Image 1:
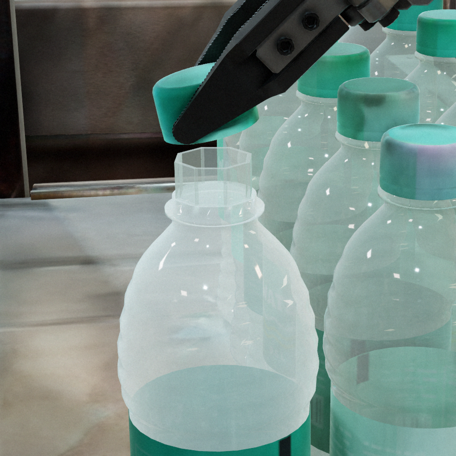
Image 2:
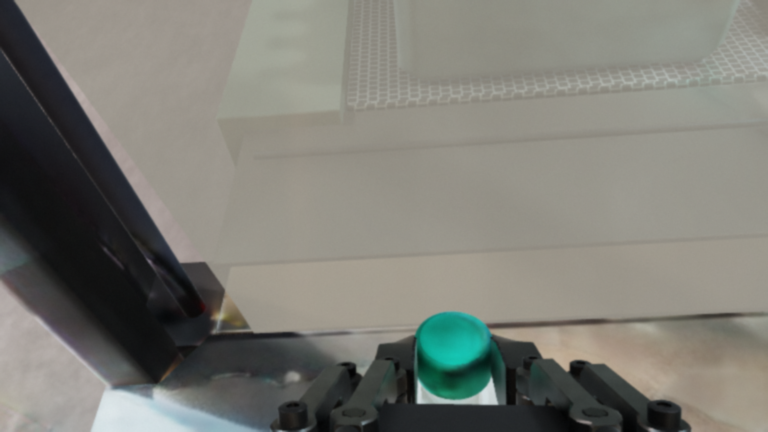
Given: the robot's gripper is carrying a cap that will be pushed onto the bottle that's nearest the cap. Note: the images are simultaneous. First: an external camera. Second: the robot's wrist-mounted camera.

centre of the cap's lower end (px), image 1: x=211, y=128
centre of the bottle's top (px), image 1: x=213, y=157
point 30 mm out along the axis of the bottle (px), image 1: x=211, y=63
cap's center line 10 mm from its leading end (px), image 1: x=204, y=97
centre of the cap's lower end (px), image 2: x=453, y=367
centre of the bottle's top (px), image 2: x=451, y=378
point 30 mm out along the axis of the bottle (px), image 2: x=450, y=342
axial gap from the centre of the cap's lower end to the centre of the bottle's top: 9.3 mm
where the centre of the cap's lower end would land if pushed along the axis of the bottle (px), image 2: x=453, y=378
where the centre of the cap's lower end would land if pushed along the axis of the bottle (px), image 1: x=212, y=156
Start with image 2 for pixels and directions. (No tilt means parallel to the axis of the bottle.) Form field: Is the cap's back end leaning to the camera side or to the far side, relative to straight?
The back end leans 12.0° to the far side.
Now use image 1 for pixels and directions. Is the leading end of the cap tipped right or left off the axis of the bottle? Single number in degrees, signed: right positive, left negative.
12.0
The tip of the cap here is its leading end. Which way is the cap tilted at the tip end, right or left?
Right
